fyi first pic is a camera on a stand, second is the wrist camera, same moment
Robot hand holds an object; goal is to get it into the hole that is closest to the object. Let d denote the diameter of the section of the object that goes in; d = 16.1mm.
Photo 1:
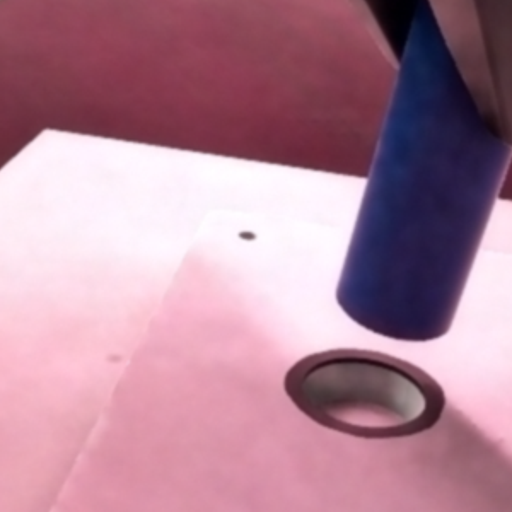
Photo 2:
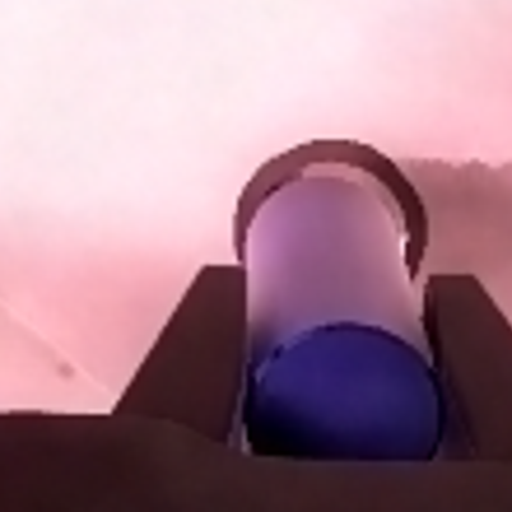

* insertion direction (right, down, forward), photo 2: [0.07, -0.16, 0.98]
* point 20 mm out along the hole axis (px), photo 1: (387, 260)

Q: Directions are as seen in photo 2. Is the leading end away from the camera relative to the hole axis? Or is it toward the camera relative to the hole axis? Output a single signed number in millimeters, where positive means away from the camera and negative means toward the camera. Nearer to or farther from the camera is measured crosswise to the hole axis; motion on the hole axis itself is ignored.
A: -3

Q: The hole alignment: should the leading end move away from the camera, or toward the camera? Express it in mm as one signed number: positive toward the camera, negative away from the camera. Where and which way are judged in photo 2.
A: -3
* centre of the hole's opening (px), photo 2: (329, 234)
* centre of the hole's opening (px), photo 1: (364, 390)
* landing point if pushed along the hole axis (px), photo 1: (379, 385)
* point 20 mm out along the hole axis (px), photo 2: (318, 299)

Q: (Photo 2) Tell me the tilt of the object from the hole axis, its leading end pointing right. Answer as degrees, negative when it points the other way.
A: -5

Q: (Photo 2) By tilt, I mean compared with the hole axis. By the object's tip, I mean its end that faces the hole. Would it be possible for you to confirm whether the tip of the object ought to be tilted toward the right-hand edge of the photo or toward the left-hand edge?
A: It ought to be tilted toward the right-hand edge.
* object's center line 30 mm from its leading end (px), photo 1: (461, 98)
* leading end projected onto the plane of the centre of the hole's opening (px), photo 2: (328, 212)

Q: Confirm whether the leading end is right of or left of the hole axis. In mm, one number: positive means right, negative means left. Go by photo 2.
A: -1

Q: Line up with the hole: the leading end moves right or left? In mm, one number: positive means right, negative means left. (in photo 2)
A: 1
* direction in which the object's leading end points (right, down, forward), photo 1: [-0.23, 0.84, 0.49]

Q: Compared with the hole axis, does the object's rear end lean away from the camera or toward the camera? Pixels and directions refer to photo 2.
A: toward

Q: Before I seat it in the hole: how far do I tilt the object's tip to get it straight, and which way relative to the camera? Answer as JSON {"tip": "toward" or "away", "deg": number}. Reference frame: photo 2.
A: {"tip": "toward", "deg": 5}
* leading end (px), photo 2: (321, 248)
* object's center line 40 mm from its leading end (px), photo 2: (338, 376)
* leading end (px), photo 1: (392, 309)
